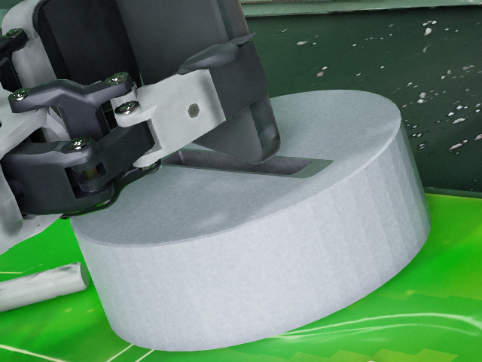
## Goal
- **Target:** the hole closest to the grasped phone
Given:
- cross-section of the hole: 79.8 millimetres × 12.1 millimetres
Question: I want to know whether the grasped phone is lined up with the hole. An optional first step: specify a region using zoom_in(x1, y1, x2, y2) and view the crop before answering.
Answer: zoom_in(80, 0, 370, 290)
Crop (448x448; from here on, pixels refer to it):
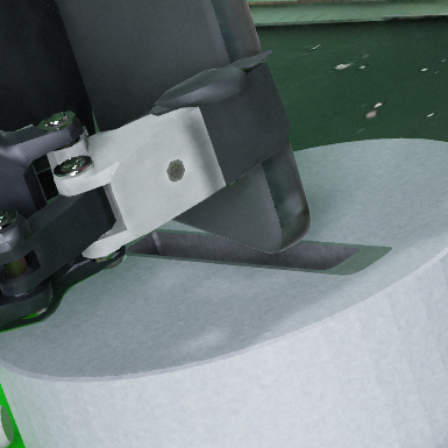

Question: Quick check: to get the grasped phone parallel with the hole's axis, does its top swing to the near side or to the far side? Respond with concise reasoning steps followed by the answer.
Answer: If it were straight, the grasped phone would be seen about 71° from end-on
It's seen about 68° from end-on
Its top leans 71 - 68 = 3° to the near side, so its bottom points to the far side
So: far side

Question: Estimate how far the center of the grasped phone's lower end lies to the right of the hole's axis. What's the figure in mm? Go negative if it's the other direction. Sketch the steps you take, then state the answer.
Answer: Bottom at [219, 226], hole at [237, 250]
Gap along the axis ≈ 6.0 mm
Pushed straight in, it lands at [226, 248]
Its miss has a component of 9.3 px left
Scale that way ≈ 4.0 px/mm
Offset = 9.3 / 4.0 = 2.3 mm
So: -2.3

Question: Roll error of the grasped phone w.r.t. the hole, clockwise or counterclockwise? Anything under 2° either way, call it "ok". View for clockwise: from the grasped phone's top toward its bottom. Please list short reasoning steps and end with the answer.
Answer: Across its bottom, its midline runs from [202, 235] to [235, 217]
Matched to the hole, that would run from [204, 236] to [233, 217]
So it's rolled about 10° clockwise
So: clockwise

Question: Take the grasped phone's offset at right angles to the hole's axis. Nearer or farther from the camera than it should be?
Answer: farther

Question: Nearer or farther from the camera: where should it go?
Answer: nearer

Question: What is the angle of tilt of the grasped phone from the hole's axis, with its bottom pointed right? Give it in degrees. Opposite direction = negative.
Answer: -1
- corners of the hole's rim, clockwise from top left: [120, 252], [154, 231], [363, 248], [329, 270]
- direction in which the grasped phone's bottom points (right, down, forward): [0.28, 0.87, 0.40]
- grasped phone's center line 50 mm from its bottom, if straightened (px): [155, 42]
